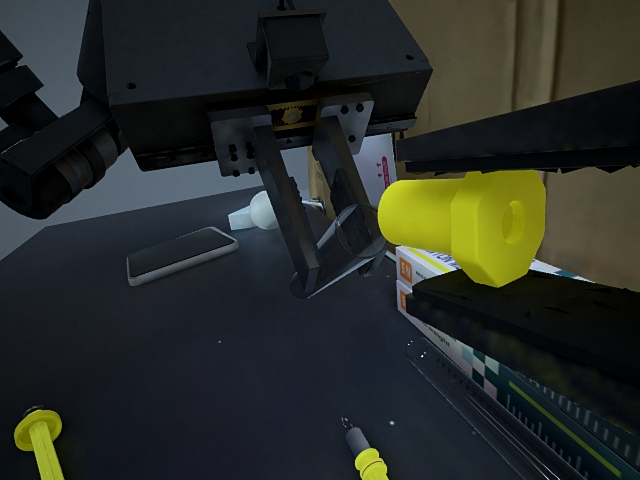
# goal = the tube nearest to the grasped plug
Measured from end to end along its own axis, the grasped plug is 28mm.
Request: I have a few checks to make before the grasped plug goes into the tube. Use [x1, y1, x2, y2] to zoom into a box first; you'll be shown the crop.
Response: [270, 60, 540, 330]
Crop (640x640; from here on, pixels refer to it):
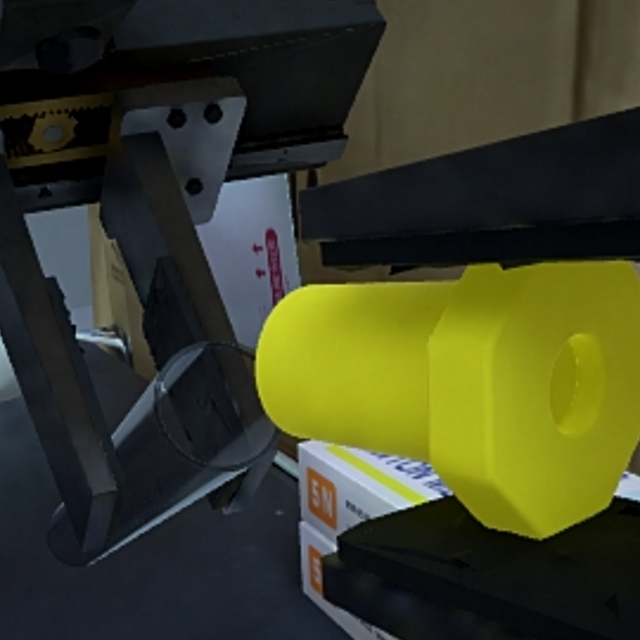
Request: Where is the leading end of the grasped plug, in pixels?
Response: (309, 362)
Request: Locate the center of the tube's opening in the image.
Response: (220, 404)
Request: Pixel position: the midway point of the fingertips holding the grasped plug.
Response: (425, 381)
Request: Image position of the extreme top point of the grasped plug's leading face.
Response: (324, 287)
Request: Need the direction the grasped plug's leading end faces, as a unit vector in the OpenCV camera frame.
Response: [-0.55, -0.13, 0.83]
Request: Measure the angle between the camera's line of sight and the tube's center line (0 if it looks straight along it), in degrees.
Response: 24 degrees
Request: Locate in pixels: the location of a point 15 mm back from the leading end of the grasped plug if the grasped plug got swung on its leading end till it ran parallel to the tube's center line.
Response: (377, 307)
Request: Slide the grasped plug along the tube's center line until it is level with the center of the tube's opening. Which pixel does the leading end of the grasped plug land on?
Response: (227, 428)
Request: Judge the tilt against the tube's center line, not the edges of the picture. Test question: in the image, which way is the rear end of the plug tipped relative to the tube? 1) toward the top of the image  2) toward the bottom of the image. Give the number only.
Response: 2
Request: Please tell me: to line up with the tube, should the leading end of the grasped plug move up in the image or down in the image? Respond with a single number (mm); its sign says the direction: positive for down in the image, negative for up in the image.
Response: -3.2
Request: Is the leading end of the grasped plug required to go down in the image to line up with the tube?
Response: no
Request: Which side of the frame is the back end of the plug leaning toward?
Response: Right
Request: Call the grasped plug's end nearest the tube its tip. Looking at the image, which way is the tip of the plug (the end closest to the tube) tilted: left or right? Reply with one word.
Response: left
